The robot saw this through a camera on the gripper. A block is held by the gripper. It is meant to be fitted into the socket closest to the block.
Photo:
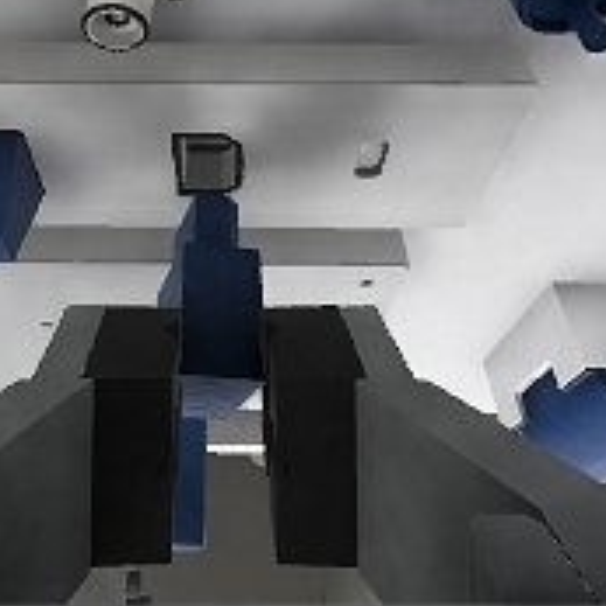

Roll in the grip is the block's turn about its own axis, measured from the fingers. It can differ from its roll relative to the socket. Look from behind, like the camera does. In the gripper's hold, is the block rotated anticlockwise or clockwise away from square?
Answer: It's rotated clockwise by 14.3 degrees.
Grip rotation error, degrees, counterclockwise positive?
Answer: -14.3°
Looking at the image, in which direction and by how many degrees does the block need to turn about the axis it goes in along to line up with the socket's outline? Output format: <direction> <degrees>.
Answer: counterclockwise 14.8
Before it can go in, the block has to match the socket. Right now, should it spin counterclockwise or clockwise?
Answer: counterclockwise
